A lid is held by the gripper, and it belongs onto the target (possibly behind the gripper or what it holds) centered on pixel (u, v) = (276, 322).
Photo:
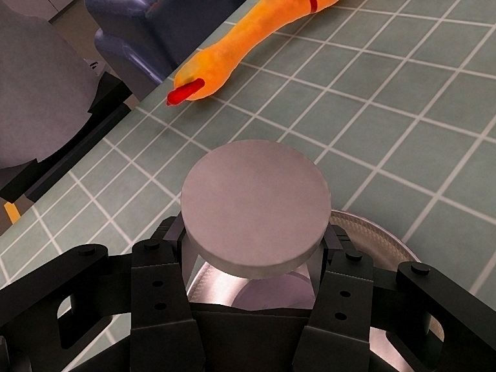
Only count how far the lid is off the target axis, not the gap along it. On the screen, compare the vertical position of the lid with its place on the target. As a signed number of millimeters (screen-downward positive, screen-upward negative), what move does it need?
+30.4 mm
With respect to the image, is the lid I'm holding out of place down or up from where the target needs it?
up
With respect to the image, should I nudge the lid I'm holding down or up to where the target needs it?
down
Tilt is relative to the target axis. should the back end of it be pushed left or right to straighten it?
left
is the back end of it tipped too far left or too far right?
right
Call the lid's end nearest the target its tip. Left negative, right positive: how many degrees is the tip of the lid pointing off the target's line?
-23°
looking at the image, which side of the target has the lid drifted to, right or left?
right
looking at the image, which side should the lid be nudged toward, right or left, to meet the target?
left
